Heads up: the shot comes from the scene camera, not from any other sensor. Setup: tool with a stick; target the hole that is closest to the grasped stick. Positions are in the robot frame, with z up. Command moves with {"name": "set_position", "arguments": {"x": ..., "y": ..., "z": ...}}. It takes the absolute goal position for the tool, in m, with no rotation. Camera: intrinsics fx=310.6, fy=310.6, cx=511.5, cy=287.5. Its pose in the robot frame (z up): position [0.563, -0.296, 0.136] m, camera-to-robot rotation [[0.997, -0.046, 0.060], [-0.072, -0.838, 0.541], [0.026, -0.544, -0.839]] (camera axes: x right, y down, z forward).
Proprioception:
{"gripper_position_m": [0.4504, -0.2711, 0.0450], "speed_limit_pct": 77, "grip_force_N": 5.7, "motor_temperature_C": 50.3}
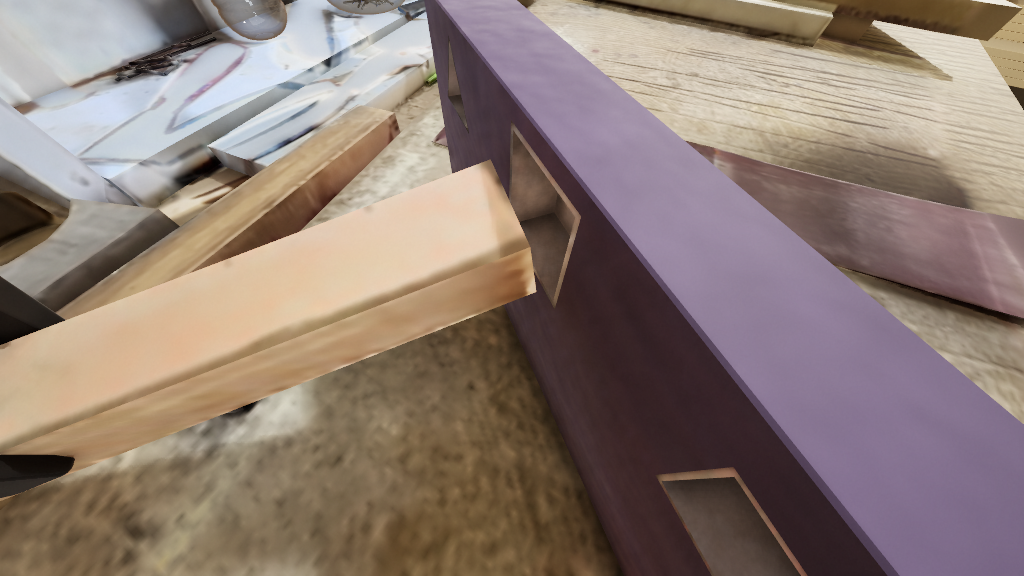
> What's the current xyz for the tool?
[0.4504, -0.2711, 0.0450]
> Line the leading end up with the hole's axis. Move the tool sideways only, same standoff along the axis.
{"name": "set_position", "arguments": {"x": 0.4507, "y": -0.2720, "z": 0.0478}}
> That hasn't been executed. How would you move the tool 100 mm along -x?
{"name": "set_position", "arguments": {"x": 0.3504, "y": -0.2711, "z": 0.0450}}
